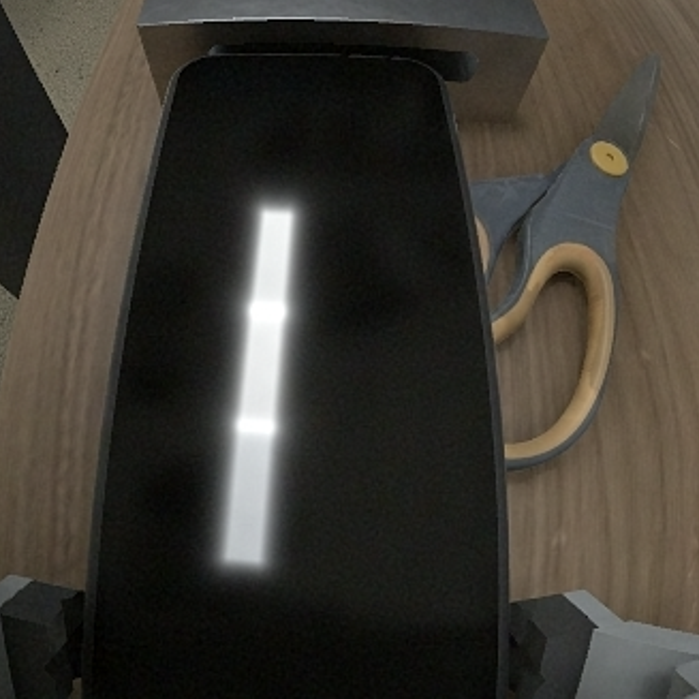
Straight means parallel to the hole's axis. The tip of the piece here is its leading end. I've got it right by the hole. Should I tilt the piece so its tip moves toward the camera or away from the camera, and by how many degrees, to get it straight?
Tip toward the camera, 4°

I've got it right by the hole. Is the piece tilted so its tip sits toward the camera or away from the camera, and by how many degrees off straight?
Tip away from the camera, 4°

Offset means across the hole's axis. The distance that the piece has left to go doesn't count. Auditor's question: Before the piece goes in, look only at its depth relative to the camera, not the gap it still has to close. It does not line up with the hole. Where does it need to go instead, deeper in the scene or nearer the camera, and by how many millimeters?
Deeper in the scene, 2.8 mm

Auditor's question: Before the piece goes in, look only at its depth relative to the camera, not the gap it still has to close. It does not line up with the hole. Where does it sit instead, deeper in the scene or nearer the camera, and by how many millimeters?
Nearer the camera, 2.8 mm

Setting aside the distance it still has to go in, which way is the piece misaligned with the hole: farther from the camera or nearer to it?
Nearer

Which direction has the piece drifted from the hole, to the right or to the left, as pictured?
It has drifted to the left.
